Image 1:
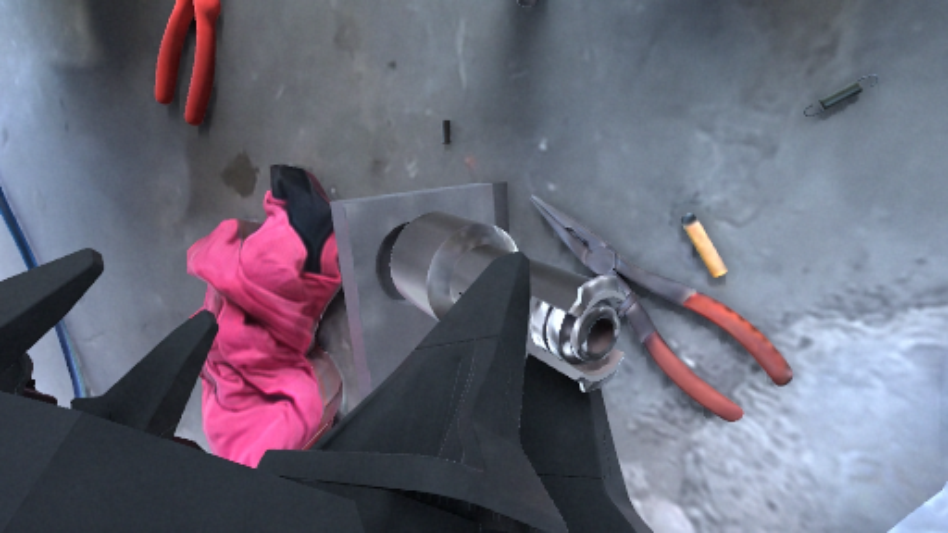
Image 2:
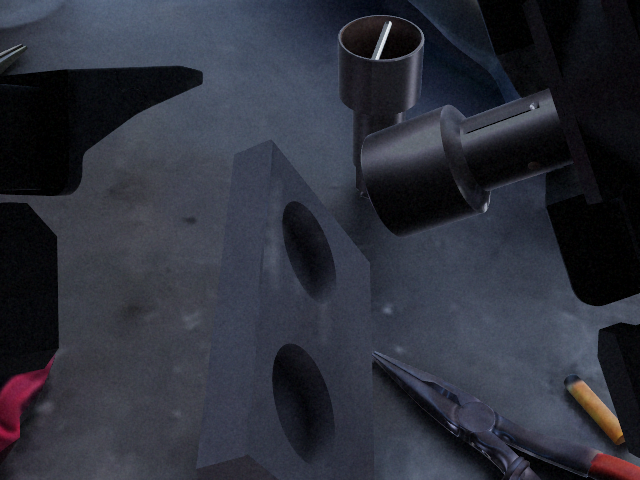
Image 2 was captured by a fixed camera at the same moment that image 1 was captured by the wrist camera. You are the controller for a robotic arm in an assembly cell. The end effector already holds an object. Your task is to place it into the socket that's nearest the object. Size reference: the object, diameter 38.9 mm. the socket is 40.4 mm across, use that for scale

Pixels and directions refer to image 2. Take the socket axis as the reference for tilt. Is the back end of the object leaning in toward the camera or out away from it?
toward

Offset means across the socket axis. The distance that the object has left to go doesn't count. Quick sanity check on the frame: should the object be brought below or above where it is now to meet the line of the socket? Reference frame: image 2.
Below

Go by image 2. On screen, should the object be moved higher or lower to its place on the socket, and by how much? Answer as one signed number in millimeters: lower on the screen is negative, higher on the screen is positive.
-13.1 mm

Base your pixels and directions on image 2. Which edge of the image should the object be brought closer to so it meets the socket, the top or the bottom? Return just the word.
bottom
